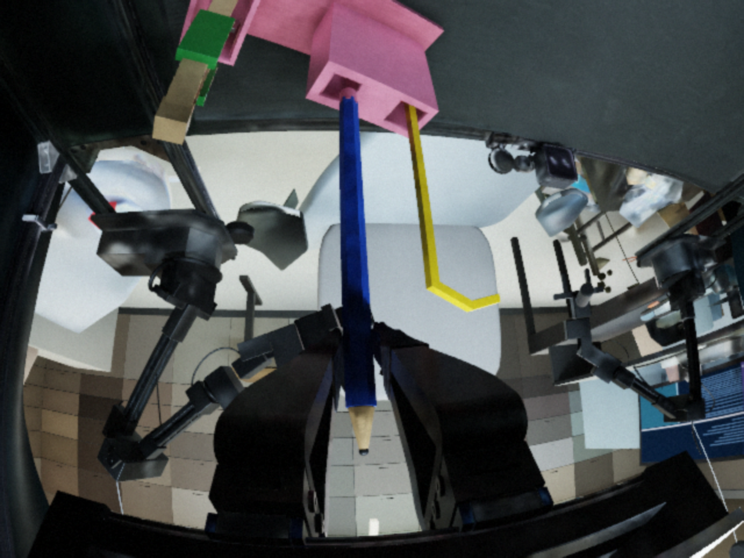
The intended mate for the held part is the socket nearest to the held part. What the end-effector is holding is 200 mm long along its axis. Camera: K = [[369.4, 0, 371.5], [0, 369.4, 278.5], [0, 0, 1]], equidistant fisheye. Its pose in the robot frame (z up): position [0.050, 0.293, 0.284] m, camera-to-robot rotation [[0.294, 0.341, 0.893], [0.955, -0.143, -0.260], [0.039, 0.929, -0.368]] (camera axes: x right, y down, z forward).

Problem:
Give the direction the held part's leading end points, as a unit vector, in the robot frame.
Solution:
[0.08, -0.05, -1.00]
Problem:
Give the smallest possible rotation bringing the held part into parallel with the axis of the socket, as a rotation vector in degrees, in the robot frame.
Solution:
[3, 5, 0]
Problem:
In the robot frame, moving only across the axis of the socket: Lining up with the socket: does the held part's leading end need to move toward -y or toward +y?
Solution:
-y
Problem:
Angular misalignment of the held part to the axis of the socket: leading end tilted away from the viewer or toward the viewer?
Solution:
Away
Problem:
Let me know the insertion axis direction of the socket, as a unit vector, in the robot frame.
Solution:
[0.00, 0.00, -1.00]
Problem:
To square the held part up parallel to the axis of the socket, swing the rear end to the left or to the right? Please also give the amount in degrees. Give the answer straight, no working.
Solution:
1° left
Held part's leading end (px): (348, 93)
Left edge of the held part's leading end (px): (339, 93)
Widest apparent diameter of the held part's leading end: 17 px
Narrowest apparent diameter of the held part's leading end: 13 px
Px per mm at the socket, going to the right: 1.6
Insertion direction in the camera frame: [-0.04, -0.93, 0.37]
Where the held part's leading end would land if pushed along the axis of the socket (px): (348, 89)
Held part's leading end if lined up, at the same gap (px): (340, 93)
